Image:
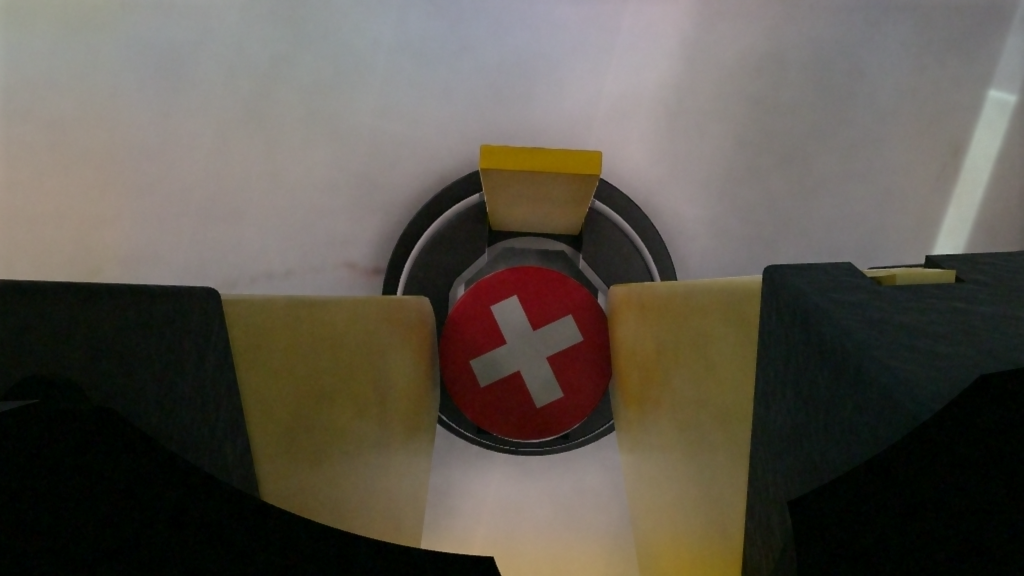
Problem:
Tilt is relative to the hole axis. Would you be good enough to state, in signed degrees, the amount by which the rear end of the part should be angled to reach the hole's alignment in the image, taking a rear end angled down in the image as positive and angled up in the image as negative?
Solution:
+20°
